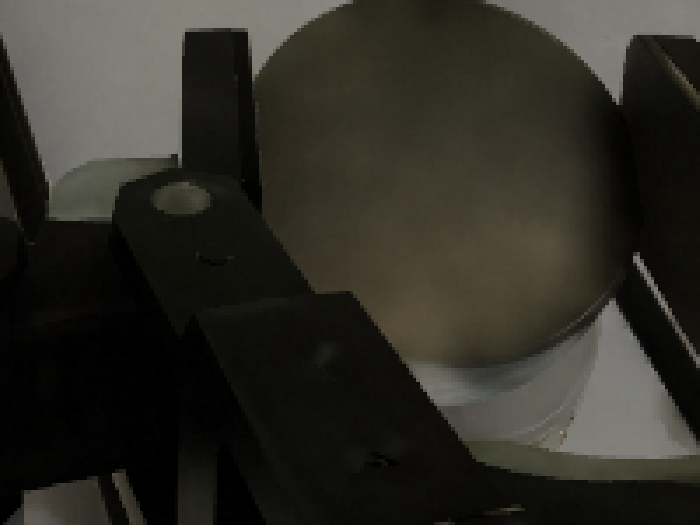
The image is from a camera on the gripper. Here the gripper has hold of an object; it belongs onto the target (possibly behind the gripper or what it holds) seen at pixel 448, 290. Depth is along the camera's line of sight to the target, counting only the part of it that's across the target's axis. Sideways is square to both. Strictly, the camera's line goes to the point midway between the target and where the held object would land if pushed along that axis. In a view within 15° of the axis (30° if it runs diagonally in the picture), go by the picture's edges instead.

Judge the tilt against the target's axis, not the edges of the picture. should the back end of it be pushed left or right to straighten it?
right

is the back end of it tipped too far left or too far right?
left

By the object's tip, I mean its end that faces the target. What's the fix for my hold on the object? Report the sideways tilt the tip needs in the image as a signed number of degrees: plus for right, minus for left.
-2°

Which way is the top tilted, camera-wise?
Toward the camera.

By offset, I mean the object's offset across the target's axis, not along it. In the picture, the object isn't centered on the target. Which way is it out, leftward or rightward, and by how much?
Leftward, 7.3 mm
